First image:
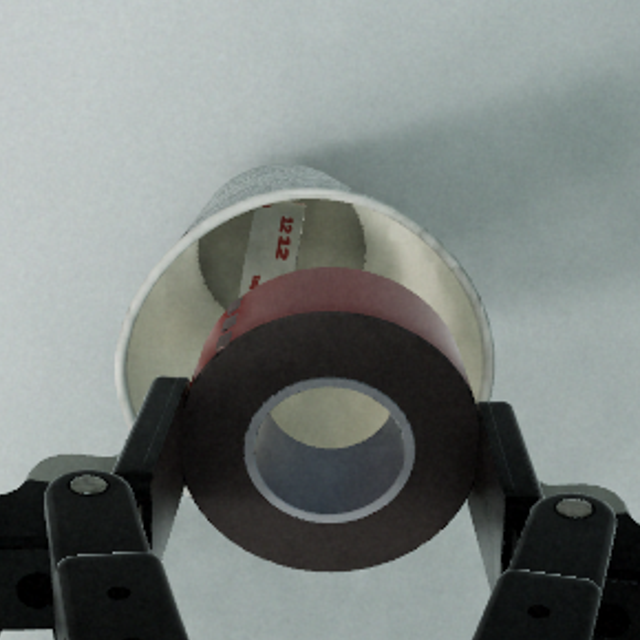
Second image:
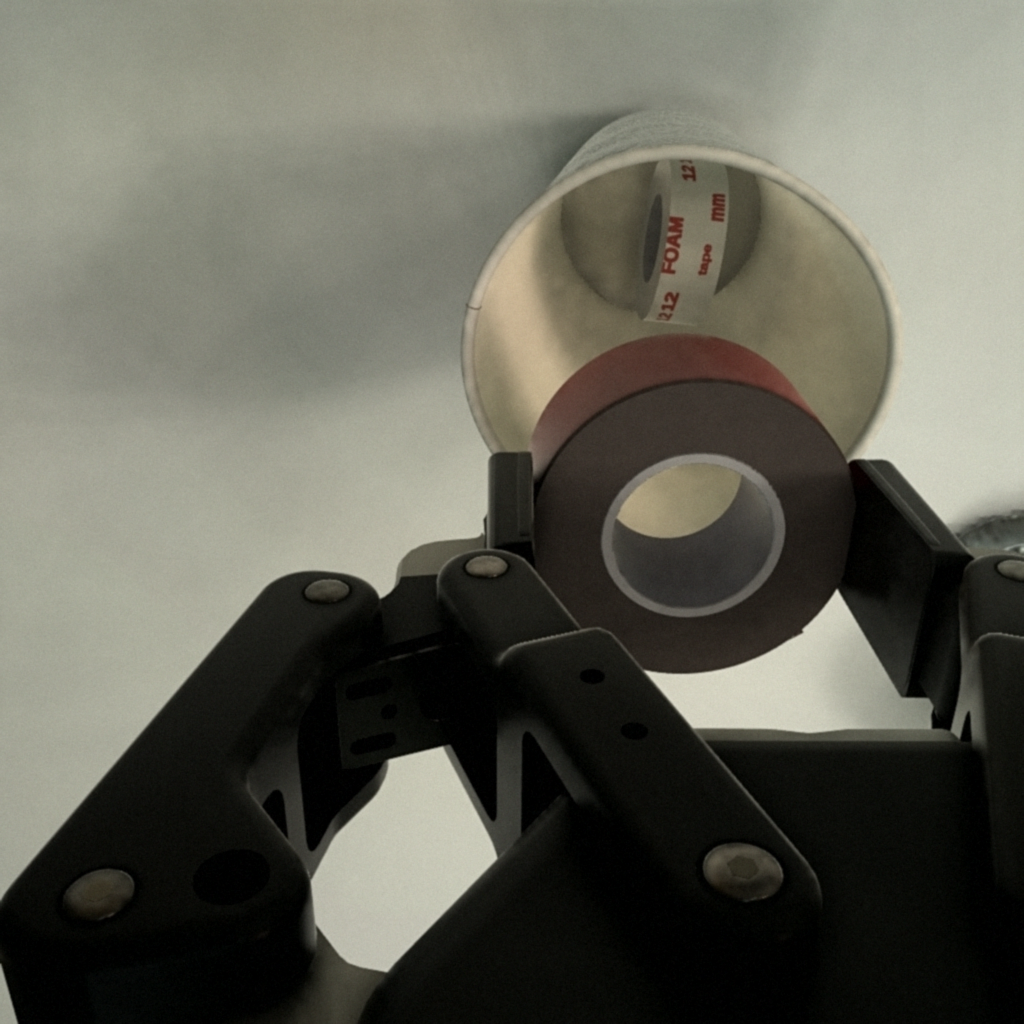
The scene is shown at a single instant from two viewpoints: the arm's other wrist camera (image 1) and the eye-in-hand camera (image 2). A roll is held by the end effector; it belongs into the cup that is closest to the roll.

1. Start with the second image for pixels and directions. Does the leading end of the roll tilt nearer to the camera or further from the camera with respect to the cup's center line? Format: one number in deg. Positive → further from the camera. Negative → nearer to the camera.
3
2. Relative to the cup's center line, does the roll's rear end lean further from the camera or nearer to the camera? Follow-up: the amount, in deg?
3° nearer
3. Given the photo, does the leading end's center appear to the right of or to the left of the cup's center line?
Left
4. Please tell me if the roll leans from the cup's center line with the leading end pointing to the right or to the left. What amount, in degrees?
6° left
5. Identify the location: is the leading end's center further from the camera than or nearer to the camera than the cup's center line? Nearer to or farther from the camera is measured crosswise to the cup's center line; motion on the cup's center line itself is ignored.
Further
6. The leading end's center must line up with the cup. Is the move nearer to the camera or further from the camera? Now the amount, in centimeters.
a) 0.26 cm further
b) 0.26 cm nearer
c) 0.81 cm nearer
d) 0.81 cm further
c
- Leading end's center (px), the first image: (329, 391)
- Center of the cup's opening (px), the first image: (308, 374)
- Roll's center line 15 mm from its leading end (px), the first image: (328, 425)
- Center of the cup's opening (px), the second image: (676, 368)
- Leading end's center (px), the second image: (671, 475)
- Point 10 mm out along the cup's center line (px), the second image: (678, 387)
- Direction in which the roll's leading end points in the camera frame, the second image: [0.00, -0.43, 0.90]
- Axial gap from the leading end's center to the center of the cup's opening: 3.19 cm
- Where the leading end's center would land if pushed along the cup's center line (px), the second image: (666, 406)
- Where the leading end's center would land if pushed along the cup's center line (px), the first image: (315, 340)
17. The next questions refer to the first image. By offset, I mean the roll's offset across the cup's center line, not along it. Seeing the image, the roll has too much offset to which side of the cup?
The right
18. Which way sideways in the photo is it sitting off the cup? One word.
right
